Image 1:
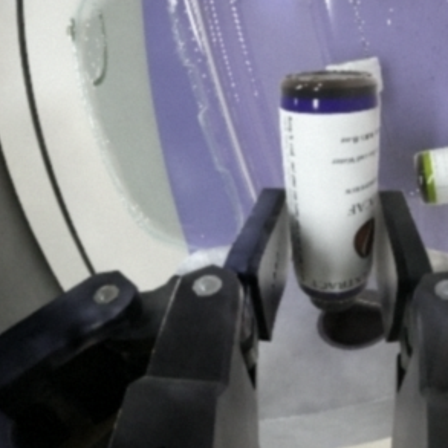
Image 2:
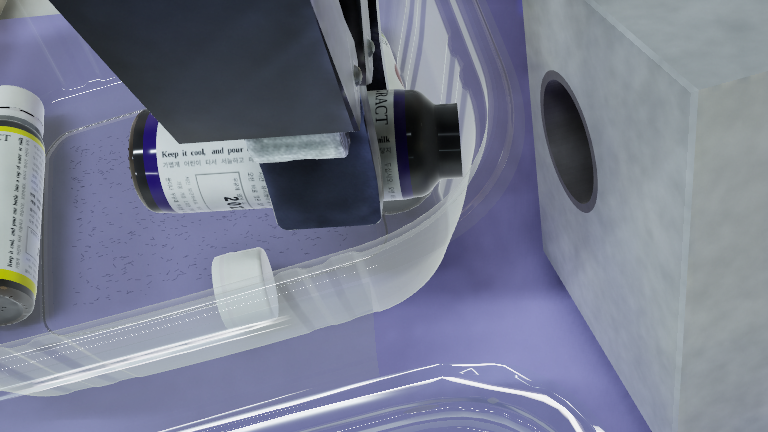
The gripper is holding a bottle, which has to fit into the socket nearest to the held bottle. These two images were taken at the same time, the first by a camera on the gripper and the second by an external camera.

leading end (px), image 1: (333, 294)
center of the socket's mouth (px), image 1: (357, 317)
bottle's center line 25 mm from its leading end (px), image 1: (332, 234)
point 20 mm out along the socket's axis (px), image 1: (345, 282)
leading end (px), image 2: (460, 140)
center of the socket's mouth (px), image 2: (567, 142)
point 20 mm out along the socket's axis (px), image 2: (483, 165)
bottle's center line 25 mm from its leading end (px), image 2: (345, 148)
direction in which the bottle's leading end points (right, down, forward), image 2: [0.99, -0.06, -0.08]
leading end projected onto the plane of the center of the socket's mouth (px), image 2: (572, 109)
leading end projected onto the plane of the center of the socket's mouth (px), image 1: (350, 340)

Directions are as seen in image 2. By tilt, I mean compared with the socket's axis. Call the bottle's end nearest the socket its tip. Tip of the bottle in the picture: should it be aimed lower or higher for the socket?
higher

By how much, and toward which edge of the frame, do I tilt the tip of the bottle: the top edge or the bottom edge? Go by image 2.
12° toward the top edge

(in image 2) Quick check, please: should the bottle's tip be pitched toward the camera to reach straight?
No

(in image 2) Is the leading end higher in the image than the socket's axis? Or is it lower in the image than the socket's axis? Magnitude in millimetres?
7 mm higher

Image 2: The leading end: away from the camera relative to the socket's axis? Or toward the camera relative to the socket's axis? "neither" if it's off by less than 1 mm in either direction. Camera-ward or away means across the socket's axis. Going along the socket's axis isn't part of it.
toward

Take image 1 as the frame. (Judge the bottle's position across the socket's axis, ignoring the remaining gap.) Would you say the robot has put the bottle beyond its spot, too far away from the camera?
No

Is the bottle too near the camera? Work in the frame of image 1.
Yes

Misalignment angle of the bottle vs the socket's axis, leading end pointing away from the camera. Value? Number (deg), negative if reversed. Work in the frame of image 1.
6

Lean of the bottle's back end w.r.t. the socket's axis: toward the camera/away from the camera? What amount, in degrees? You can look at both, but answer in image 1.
6° toward
